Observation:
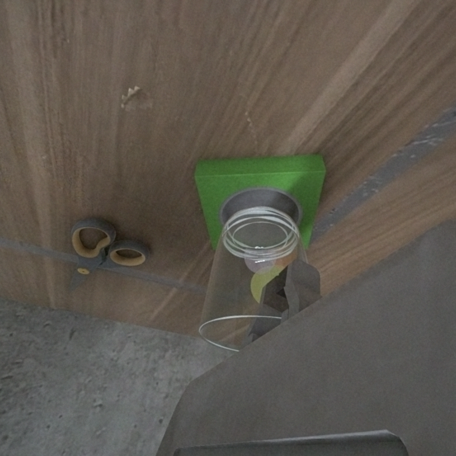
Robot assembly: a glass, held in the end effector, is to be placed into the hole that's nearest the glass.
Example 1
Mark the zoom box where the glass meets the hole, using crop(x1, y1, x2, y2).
crop(170, 160, 360, 350)
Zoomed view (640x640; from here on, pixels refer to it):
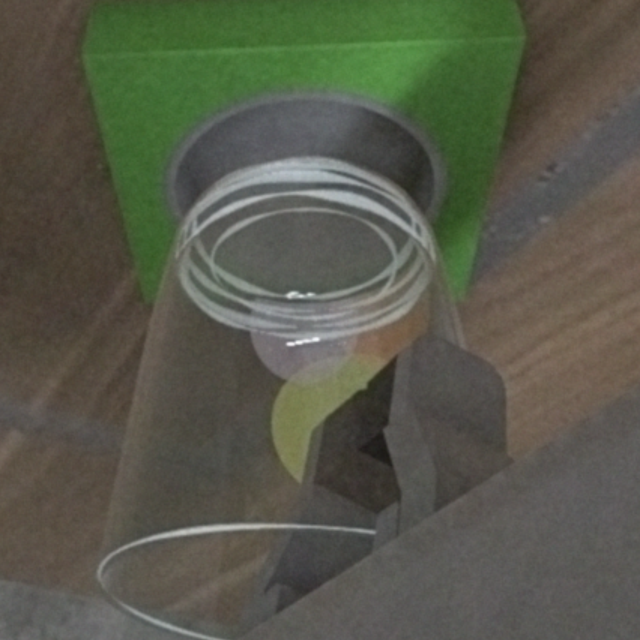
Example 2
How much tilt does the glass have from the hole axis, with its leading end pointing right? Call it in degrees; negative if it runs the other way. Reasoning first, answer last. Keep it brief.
Leading end at [303, 229]
50 mm back along its center line: [302, 410]
If it were straight, that would be at [307, 409]
The difference has a component of 4.6 px left
At about 4.69 px/mm, that's 4.6 / 4.69 = 1.0 mm
Its back end leans asin(1.0 / 50) = 1° that way, so its leading end points right
So: 1
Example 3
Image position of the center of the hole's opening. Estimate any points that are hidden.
[303, 194]
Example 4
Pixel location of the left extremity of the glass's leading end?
[191, 230]
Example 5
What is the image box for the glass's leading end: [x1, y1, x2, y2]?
[192, 151, 416, 291]
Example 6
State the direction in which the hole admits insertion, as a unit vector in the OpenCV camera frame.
[0.06, -0.78, 0.63]
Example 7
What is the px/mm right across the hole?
3.9
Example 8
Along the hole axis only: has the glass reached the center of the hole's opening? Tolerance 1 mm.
no
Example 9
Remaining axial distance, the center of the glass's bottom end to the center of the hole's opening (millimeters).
10.1 mm
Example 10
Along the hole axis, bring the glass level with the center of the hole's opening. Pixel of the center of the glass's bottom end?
[302, 198]
